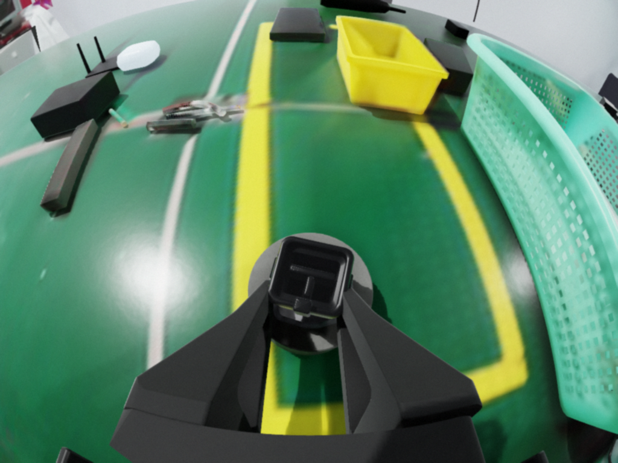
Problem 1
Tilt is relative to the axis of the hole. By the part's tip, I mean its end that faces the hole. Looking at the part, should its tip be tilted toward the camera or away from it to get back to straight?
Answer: toward
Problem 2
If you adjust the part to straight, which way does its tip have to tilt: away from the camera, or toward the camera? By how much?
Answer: Toward the camera, 7 degrees
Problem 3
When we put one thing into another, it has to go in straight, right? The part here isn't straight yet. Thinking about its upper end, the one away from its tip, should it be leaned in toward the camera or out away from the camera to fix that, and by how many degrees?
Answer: Out away from the camera, 7 degrees.
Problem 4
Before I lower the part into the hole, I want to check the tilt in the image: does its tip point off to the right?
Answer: Yes
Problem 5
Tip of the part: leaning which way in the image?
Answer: Right
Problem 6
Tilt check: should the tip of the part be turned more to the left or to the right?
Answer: left
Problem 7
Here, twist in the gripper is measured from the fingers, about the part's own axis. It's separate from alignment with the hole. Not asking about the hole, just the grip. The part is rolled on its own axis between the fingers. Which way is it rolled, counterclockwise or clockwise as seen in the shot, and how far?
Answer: Clockwise, 13°
